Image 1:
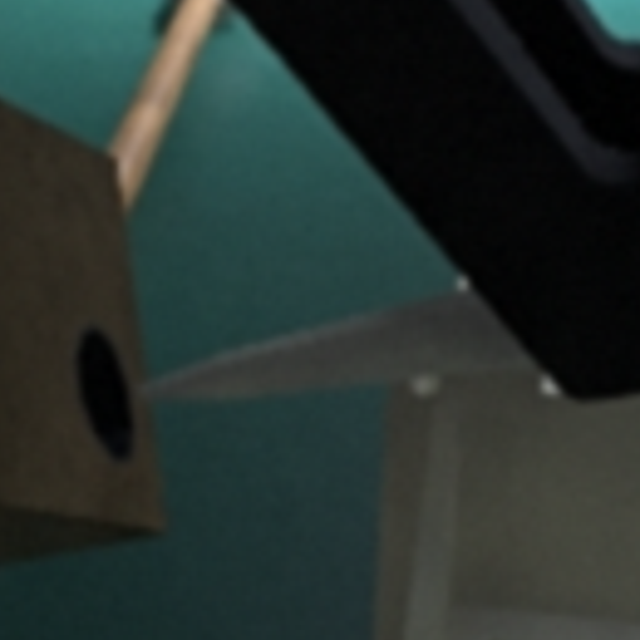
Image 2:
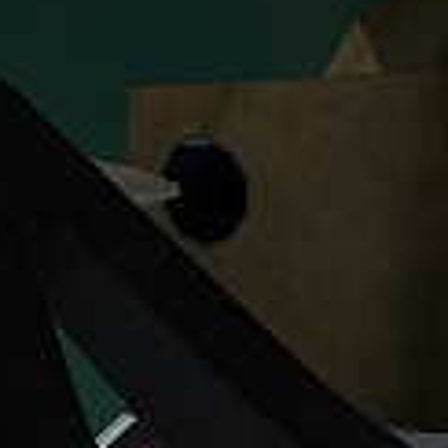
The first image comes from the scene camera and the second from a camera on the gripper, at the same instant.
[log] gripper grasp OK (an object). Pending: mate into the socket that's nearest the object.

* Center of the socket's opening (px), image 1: (106, 396)
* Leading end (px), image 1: (140, 393)
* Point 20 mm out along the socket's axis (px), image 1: (381, 335)
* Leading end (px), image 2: (175, 189)
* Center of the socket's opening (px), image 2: (203, 189)
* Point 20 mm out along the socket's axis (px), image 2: (66, 185)
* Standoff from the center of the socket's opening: 1.9 mm
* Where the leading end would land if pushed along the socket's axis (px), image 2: (187, 190)
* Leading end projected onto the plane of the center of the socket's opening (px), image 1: (115, 398)

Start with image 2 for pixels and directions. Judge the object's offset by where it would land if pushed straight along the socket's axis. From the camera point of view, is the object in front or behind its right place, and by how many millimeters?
Behind, 1.6 mm

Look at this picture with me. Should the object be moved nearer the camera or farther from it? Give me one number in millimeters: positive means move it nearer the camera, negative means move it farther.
+1.6 mm

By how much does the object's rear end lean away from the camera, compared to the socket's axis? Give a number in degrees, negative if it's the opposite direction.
2

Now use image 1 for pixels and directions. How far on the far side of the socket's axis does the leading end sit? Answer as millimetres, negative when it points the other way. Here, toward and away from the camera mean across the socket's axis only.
1.6

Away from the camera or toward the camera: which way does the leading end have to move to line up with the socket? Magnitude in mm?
Toward, 1.6 mm
